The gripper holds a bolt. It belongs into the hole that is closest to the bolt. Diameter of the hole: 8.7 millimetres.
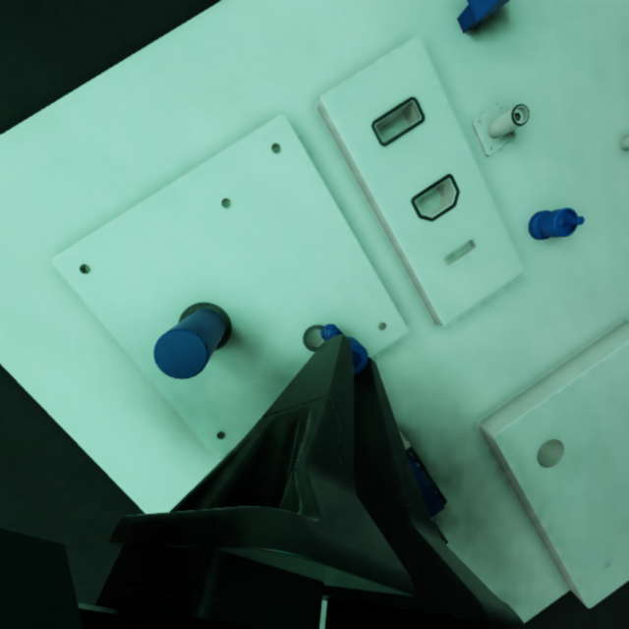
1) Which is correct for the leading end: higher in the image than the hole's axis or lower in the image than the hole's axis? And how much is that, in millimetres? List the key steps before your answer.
Leading end at (329, 331), hole at (316, 338)
Gap along the axis ≈ 4.3 mm
Pushed straight in, it lands at (327, 329)
Its miss has a component of 8.4 px toward the top of the picture
Scale that way ≈ 2.12 px/mm
Offset = 8.4 / 2.12 = 4.0 mm
Answer: Higher, 4.0 mm

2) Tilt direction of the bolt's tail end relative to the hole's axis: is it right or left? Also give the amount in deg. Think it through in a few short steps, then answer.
Leading end at (329, 331)
10 mm back along its center line: (336, 340)
If it were straight, that would be at (333, 337)
The difference has a component of 2.6 px right
At about 2.35 px/mm, that's 2.6 / 2.35 = 1.1 mm
Its tail end leans asin(1.1 / 10) = 6° that way, so its leading end points left
Answer: Right, 6°

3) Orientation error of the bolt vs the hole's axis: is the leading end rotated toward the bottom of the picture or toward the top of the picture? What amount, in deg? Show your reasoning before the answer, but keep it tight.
Leading end at (329, 331)
10 mm back along its center line: (336, 340)
If it were straight, that would be at (333, 337)
The difference has a component of 3.7 px toward the bottom of the picture
At about 2.33 px/mm, that's 3.7 / 2.33 = 1.6 mm
Its tail end leans asin(1.6 / 10) = 9° that way, so its leading end points toward the top of the picture
Answer: Up, 9°

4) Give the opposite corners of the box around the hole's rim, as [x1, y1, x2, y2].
[307, 329, 325, 347]

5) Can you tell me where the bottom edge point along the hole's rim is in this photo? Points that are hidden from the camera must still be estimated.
(316, 347)

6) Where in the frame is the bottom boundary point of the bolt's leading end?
(328, 340)

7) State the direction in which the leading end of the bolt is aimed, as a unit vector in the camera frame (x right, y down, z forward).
[-0.26, -0.32, 0.91]

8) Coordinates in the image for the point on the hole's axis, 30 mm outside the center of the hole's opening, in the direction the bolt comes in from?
(329, 358)
